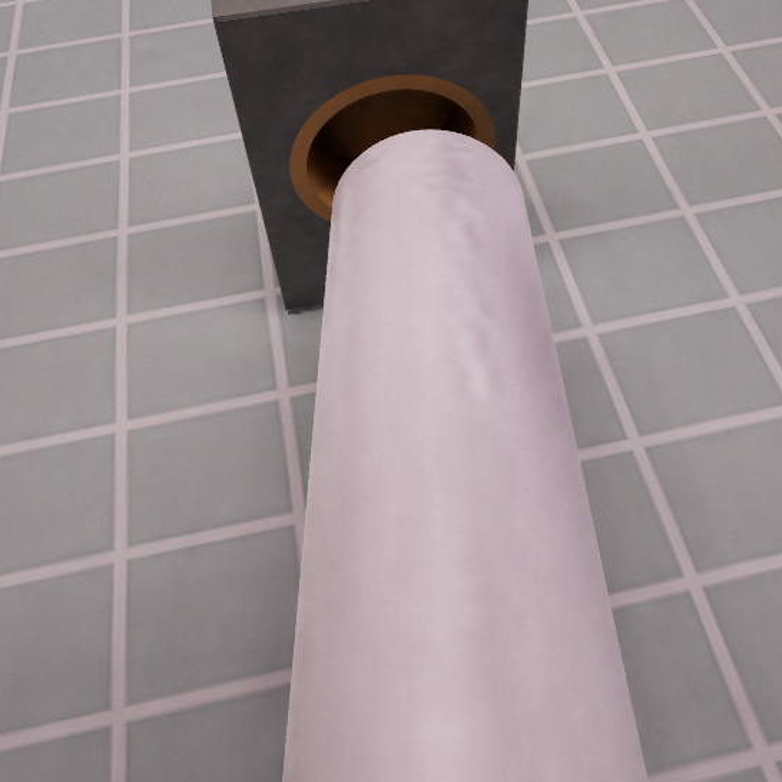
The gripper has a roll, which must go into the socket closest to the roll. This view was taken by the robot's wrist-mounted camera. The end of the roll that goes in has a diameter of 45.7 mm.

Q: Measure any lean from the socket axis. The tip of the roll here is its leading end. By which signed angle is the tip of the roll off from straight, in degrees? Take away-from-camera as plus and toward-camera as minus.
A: +13.0°
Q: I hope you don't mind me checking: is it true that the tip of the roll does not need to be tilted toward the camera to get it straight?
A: No
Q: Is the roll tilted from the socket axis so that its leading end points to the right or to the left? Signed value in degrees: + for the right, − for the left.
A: 7.4
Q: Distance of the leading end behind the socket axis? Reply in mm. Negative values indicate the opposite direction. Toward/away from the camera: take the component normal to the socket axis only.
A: -6.4
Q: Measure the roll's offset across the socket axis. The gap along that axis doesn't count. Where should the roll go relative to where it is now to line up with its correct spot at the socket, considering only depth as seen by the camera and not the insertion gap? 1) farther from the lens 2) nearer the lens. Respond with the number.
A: 1
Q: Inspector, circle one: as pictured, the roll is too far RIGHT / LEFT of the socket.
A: Right
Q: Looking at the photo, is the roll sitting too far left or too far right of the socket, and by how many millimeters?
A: Too far right, 4.9 mm
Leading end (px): (427, 209)
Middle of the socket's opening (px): (394, 160)
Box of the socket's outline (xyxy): [306, 89, 479, 220]
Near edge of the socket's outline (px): (375, 93)
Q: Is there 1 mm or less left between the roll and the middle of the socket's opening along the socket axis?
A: No
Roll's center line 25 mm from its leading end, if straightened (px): (451, 289)
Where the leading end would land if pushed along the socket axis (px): (407, 137)
